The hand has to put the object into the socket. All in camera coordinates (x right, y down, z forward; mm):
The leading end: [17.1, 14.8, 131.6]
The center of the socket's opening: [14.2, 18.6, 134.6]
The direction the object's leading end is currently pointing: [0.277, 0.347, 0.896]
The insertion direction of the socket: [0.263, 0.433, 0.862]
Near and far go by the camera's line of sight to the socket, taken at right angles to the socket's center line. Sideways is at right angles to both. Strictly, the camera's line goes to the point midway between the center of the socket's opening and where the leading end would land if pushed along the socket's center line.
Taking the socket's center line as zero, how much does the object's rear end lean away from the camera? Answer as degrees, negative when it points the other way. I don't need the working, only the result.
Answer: -4.6

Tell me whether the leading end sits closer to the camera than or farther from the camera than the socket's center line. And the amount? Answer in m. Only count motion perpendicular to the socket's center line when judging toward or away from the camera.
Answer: 0.0005 m farther

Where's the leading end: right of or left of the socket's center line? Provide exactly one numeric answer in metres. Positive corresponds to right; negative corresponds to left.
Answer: 0.0044

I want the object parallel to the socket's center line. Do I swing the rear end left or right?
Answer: right
